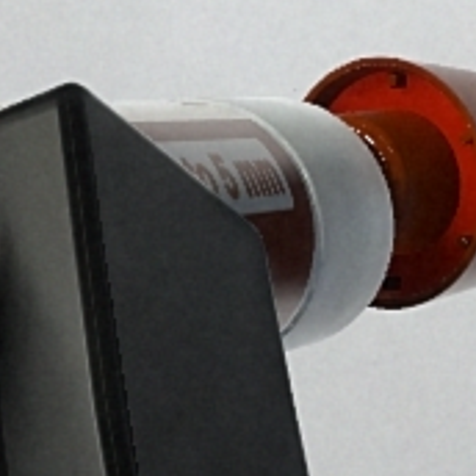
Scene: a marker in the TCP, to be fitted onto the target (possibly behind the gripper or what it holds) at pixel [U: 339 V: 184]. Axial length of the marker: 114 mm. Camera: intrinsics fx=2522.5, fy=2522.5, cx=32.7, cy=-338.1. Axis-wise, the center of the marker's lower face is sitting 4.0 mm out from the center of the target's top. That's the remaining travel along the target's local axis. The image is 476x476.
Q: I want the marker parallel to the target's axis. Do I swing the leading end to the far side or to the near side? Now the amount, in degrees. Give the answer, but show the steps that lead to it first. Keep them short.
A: If it were straight, the marker would be seen about 36° from end-on
It's seen about 20° from end-on
Its rear end leans 36 - 20 = 16° to the near side, so its leading end points to the far side
Answer: Near side, 16 degrees

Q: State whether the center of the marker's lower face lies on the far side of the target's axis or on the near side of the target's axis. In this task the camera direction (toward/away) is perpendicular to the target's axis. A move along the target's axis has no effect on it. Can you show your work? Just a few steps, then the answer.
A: Leading end at (277, 221), target at (339, 184)
Gap along the axis ≈ 4.0 mm
Pushed straight on, it lands at (308, 219)
Its miss has a component of 33.7 px to the far side
Scale that way ≈ 10.99 px/mm
Offset = 33.7 / 10.99 = 3.1 mm
Answer: Far side

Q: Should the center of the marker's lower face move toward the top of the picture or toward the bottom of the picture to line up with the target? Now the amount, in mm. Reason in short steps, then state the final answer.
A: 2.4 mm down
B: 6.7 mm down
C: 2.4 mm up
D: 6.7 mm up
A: Leading end at (277, 221), target at (339, 184)
Gap along the axis ≈ 4.0 mm
Pushed straight on, it lands at (308, 219)
Its miss has a component of 32.6 px toward the bottom of the picture
Scale that way ≈ 13.72 px/mm
Offset = 32.6 / 13.72 = 2.4 mm
Answer: C
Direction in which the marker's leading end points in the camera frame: [0.42, 0.15, 0.89]
